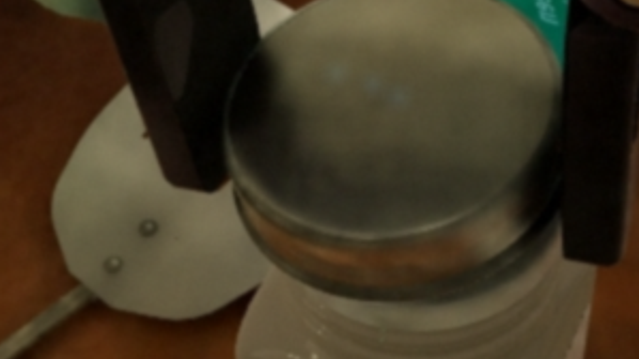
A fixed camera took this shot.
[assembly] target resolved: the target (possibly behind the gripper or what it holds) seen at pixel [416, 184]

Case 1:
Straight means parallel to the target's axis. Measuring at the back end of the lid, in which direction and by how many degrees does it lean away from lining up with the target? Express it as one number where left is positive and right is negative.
+6°
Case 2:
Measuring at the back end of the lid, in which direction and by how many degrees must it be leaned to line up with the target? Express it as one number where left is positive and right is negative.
-6°
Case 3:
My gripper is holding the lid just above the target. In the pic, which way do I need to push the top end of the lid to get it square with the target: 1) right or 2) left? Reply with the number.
1
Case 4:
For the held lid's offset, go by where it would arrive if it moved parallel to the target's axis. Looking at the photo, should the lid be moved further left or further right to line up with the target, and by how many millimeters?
Further right, 1.9 mm
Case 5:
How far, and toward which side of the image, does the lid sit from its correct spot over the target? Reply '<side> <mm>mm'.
left 1.9mm
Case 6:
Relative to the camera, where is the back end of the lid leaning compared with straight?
Toward the camera
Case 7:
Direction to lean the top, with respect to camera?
Away from the camera.
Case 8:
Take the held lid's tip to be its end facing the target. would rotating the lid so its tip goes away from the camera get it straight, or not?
no
